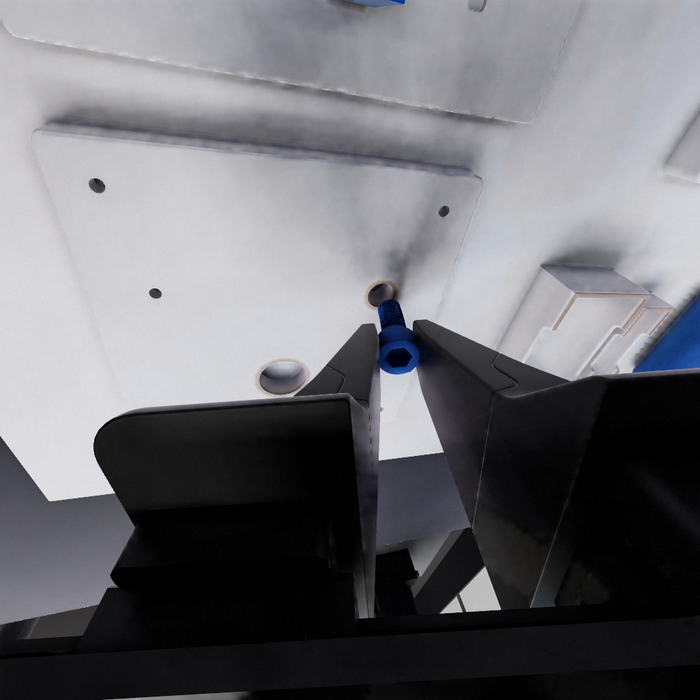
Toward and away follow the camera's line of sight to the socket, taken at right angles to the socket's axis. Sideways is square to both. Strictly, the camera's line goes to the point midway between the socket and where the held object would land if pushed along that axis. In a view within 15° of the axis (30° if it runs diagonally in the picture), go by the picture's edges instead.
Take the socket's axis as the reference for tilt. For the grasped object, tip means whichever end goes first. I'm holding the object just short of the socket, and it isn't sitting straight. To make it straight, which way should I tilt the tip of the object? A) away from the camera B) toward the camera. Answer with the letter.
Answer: B
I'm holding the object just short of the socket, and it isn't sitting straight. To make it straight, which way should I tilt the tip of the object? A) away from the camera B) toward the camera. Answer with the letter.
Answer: B
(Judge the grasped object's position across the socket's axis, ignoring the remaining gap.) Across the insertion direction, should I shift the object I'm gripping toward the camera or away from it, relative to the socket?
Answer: I should shift it toward the camera.
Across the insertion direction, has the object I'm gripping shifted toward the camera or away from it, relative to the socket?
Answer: It has shifted away from the camera.
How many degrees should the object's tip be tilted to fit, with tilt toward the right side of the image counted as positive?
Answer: -8°
